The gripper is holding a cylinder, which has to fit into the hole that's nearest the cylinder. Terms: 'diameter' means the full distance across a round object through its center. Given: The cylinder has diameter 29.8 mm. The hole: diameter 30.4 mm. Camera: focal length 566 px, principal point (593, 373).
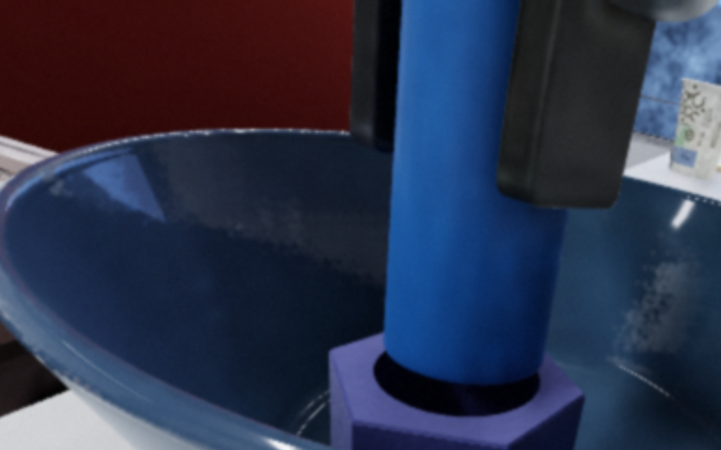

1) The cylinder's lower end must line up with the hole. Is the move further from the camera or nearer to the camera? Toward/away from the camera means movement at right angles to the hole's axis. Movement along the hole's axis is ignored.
nearer

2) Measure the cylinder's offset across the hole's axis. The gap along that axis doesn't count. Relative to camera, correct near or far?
Near

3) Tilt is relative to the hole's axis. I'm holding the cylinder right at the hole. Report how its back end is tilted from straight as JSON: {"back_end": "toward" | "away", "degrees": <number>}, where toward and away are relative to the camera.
{"back_end": "away", "degrees": 3}

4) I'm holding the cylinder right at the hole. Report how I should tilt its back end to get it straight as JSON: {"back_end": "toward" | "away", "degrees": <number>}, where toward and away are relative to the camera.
{"back_end": "toward", "degrees": 3}
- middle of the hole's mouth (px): (460, 371)
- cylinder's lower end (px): (465, 350)
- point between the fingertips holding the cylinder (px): (480, 175)
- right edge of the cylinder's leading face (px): (542, 359)
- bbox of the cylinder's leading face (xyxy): [383, 320, 542, 386]
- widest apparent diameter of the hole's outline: 167 px
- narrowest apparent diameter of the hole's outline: 80 px
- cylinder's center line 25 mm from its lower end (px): (481, 219)
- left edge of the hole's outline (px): (374, 363)
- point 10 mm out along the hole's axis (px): (464, 323)
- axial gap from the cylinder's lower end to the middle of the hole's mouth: 2.7 mm
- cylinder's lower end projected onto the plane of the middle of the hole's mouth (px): (464, 362)
